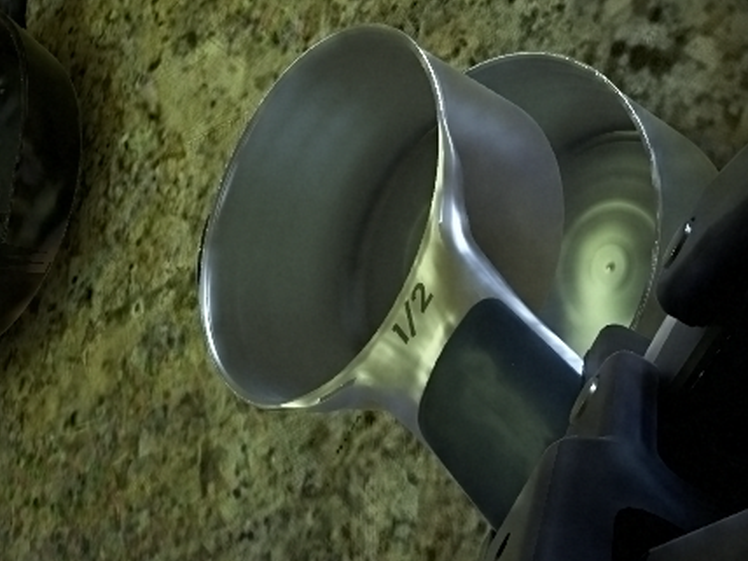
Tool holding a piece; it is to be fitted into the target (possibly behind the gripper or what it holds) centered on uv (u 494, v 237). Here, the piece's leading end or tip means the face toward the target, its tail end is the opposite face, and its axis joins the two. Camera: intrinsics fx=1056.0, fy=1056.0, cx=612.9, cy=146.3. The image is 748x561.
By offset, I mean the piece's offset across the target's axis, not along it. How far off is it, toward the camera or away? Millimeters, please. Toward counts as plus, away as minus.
+4.3 mm

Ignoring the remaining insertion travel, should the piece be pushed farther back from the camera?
Yes.

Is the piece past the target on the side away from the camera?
No

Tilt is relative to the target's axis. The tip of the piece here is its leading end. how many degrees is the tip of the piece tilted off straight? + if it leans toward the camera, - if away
+7°

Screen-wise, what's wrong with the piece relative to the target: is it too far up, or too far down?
It's too far down on the screen.

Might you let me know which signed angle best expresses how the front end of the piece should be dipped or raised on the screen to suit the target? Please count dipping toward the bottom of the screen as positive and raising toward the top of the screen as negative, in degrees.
-3°
